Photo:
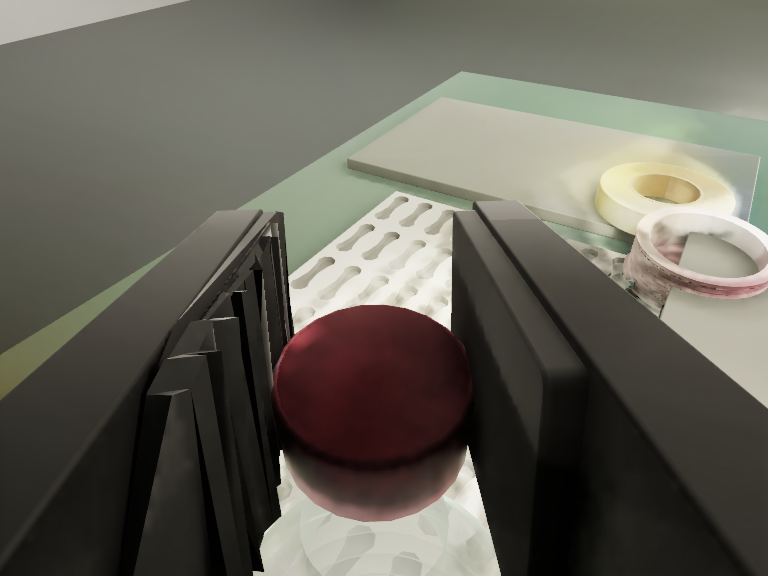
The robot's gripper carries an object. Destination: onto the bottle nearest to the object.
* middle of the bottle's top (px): (374, 517)
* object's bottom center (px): (375, 435)
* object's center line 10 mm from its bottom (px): (373, 391)
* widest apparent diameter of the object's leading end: 184 px
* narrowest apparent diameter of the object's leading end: 161 px
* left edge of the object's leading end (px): (283, 439)
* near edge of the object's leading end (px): (378, 526)
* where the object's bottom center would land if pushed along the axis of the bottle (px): (377, 493)
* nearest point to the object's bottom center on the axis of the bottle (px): (372, 459)

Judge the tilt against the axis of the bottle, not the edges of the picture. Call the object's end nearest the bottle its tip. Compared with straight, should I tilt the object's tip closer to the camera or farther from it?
Closer to the camera.

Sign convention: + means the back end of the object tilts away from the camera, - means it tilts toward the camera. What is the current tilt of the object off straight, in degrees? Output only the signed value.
-6

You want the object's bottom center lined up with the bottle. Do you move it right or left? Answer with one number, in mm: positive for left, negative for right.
1

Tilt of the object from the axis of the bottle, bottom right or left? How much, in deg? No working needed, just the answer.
0 deg

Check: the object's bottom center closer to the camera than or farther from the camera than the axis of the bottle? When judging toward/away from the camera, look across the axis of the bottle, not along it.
farther

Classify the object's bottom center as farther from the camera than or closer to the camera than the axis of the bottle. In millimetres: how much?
farther, 4 mm
